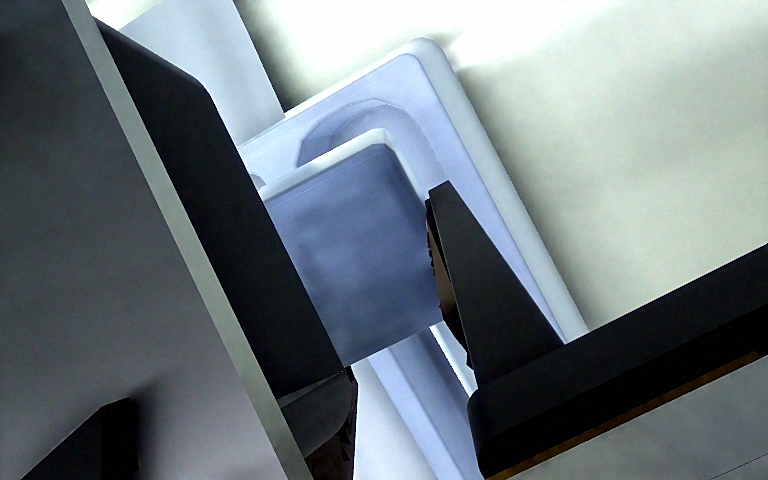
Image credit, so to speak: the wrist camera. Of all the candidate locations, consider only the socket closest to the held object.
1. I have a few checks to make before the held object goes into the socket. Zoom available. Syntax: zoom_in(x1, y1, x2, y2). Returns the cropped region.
zoom_in(210, 0, 660, 450)
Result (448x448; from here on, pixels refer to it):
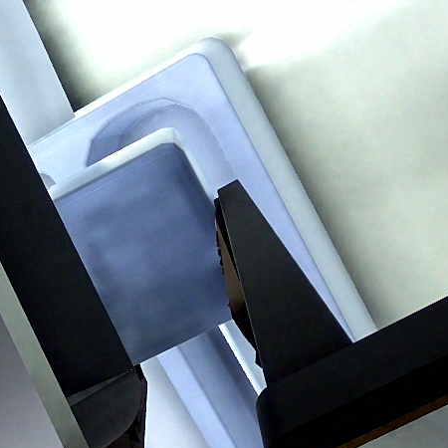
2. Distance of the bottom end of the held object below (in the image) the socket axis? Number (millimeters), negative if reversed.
-6.7
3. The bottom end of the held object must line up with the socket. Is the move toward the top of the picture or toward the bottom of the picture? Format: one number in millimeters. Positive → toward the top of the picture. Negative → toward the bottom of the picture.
-6.7
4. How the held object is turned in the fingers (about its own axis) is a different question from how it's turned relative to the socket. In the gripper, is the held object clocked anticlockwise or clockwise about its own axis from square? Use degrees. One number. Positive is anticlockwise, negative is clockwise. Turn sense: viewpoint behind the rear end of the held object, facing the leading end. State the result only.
-2.1
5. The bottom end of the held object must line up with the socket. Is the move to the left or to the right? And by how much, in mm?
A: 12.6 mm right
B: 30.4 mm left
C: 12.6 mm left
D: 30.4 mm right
C
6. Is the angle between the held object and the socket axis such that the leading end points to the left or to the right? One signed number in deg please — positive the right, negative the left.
-12.2
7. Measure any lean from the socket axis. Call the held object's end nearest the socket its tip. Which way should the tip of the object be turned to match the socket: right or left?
Right
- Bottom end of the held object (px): [148, 231]
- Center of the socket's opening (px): [162, 183]
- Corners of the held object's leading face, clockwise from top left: [40, 191], [174, 120], [253, 270], [124, 333]
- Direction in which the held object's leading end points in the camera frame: [-0.01, -0.30, 0.95]
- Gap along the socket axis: 68.1 mm
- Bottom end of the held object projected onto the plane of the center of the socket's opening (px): [207, 161]
